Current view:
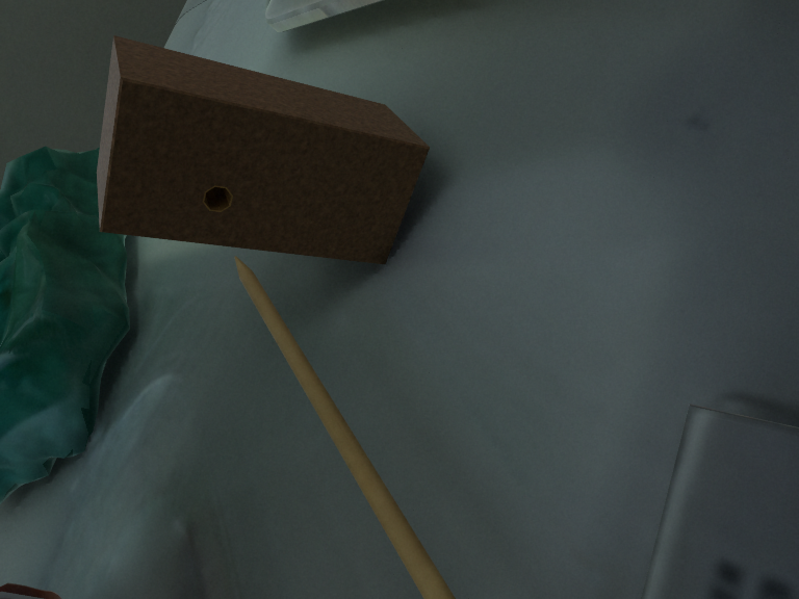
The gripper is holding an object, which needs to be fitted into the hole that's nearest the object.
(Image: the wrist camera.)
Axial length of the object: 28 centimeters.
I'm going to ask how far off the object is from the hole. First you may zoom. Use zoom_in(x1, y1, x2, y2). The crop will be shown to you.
zoom_in(130, 160, 330, 360)
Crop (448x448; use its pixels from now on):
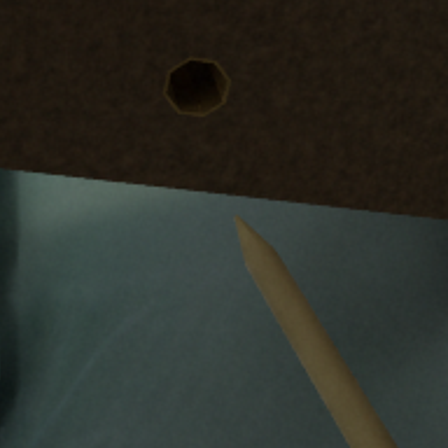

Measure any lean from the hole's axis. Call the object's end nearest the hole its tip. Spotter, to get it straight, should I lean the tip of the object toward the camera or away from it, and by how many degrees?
Toward the camera, 2°

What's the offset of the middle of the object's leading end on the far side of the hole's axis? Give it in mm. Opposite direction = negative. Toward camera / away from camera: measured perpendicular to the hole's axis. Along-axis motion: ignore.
+4

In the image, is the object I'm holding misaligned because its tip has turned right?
No

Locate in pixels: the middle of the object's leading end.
[236, 217]

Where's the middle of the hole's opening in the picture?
[197, 87]

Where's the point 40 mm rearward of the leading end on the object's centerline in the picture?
[334, 381]

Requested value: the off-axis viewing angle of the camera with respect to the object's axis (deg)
31°

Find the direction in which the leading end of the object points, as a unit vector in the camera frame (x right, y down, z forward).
[-0.46, -0.50, 0.73]

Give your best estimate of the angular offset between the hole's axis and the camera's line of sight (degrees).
28°

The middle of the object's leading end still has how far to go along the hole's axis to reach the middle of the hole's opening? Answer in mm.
31 mm

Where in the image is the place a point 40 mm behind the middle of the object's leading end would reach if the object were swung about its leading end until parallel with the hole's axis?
[302, 404]

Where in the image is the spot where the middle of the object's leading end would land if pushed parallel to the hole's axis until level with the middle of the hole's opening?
[198, 109]

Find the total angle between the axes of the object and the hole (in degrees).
6°
